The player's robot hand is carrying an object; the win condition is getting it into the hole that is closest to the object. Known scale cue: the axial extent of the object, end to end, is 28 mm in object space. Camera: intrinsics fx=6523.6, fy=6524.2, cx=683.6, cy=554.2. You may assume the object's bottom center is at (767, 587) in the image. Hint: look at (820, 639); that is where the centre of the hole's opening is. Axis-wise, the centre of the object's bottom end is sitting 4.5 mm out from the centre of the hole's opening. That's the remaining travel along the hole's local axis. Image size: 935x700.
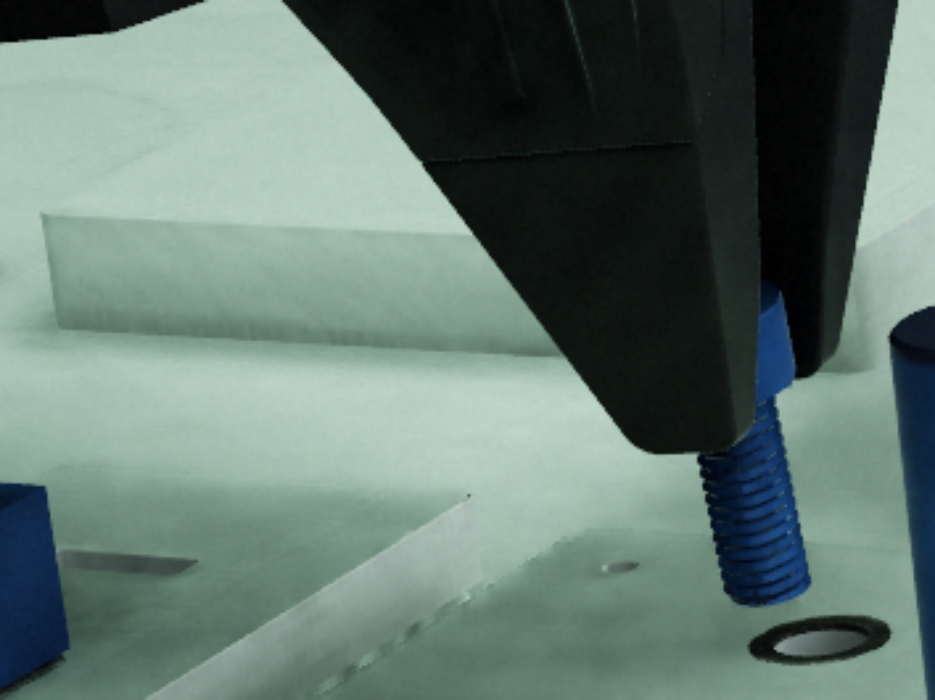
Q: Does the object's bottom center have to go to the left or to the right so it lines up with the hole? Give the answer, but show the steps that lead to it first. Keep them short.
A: Bottom at (767, 587), hole at (820, 639)
Gap along the axis ≈ 4.5 mm
Pushed straight in, it lands at (773, 635)
Its miss has a component of 46.1 px to the left
Scale that way ≈ 11.22 px/mm
Offset = 46.1 / 11.22 = 4.1 mm
So: right
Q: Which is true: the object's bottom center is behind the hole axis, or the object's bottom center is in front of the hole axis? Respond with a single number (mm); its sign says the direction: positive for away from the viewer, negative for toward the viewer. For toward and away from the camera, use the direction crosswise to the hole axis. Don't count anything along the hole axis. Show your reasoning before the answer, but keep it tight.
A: Bottom at (767, 587), hole at (820, 639)
Gap along the axis ≈ 4.5 mm
Pushed straight in, it lands at (773, 635)
Its miss has a component of 9.0 px away from the viewer
Scale that way ≈ 3.68 px/mm
Offset = 9.0 / 3.68 = 2.4 mm
So: 2.4
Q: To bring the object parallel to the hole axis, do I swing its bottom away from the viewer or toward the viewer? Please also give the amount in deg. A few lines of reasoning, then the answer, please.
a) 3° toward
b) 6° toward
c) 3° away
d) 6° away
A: Bottom at (767, 587)
10 mm back along its center line: (747, 486)
If it were straight, that would be at (755, 481)
The difference has a component of 3.7 px toward the viewer
At about 3.45 px/mm, that's 3.7 / 3.45 = 1.1 mm
Its back end leans asin(1.1 / 10) = 6° that way, so its bottom points away from the viewer
So: b
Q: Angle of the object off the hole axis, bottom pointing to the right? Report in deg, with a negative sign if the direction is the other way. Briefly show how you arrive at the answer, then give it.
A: Bottom at (767, 587)
10 mm back along its center line: (747, 486)
If it were straight, that would be at (755, 481)
The difference has a component of 8.5 px to the left
At about 11.29 px/mm, that's 8.5 / 11.29 = 0.8 mm
Its back end leans asin(0.8 / 10) = 5° that way, so its bottom points to the right
So: 5
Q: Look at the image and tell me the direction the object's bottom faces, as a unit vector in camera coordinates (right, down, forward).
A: [0.18, 0.89, 0.41]
